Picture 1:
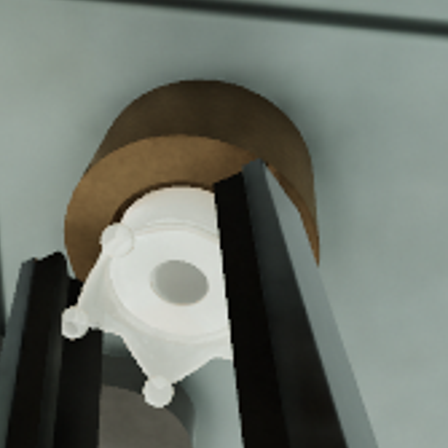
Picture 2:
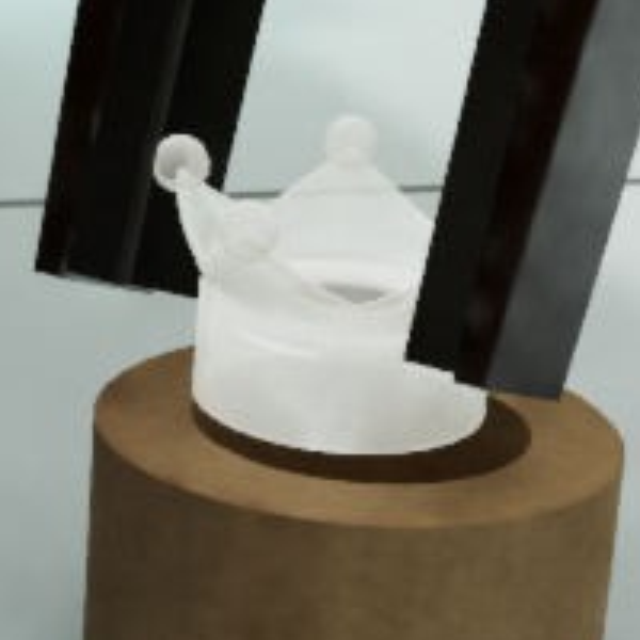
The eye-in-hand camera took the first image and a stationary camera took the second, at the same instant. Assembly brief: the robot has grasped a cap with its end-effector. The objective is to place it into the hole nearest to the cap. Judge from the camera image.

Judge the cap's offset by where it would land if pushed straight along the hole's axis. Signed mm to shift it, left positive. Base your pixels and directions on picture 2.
-3.2 mm
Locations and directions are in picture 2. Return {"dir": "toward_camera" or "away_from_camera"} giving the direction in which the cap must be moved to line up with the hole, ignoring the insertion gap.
{"dir": "away_from_camera"}
